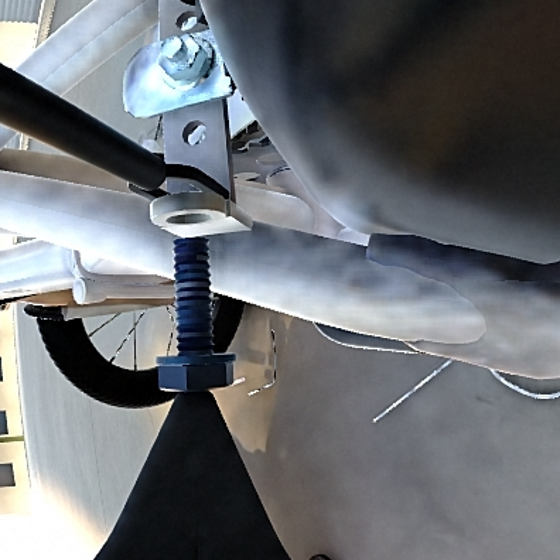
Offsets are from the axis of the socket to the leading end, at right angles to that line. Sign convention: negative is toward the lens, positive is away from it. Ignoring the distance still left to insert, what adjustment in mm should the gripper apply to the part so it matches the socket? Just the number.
3.2
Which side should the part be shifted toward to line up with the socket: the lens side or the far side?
the far side
